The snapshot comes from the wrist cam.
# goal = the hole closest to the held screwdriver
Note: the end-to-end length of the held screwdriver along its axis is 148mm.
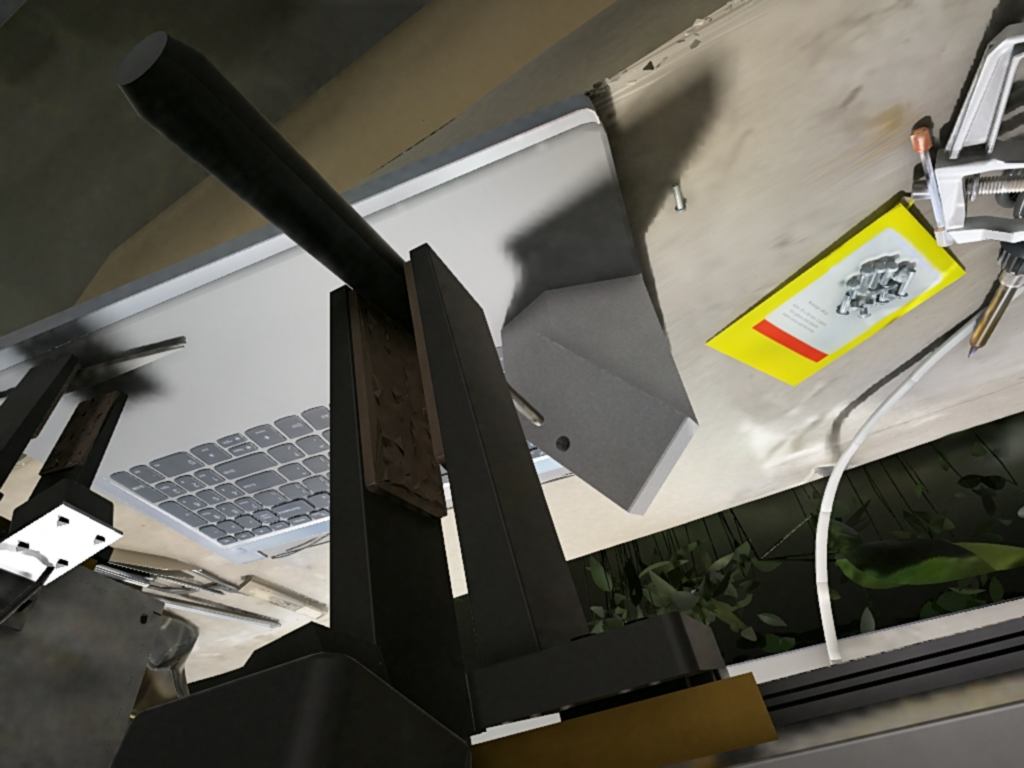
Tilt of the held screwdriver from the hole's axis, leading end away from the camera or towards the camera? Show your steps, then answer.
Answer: Leading end at x=543, y=424
50 mm back along its center line: x=479, y=365
If it were straight, that would be at x=461, y=389
The difference has a component of 6.8 px towards the camera
At about 2.89 px/mm, that's 6.8 / 2.89 = 2.4 mm
Its rear end leans asin(2.4 / 50) = 3° that way, so its leading end points away from the camera
Answer: away
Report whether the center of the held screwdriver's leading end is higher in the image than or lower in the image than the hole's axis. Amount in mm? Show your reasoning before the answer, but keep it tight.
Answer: Leading end at x=543, y=424, hole at x=563, y=444
Gap along the axis ≈ 21.1 mm
Pushed straight in, it lands at x=568, y=434
Its miss has a component of 10.6 px up in the image
Scale that way ≈ 2.64 px/mm
Offset = 10.6 / 2.64 = 4.0 mm
Answer: 4.0 mm higher
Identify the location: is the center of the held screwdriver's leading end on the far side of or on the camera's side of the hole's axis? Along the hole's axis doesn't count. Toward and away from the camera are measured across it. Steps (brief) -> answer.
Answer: Leading end at x=543, y=424, hole at x=563, y=444
Gap along the axis ≈ 21.1 mm
Pushed straight in, it lands at x=568, y=434
Its miss has a component of 1.6 px towards the camera
Scale that way ≈ 2.38 px/mm
Offset = 1.6 / 2.38 = 0.7 mm
Answer: camera's side
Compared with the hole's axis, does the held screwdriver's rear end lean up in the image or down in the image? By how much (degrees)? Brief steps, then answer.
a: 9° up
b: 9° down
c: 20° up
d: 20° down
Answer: Leading end at x=543, y=424
50 mm back along its center line: x=479, y=365
If it were straight, that would be at x=461, y=389
The difference has a component of 28.6 px up in the image
At about 3.65 px/mm, that's 28.6 / 3.65 = 7.8 mm
Its rear end leans asin(7.8 / 50) = 9° that way, so its leading end points down in the image
Answer: a
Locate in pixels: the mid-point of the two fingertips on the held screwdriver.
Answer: x=411, y=305
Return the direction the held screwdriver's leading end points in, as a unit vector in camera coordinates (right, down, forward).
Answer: [0.39, 0.38, 0.84]
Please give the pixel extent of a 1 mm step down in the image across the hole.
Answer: 2.6
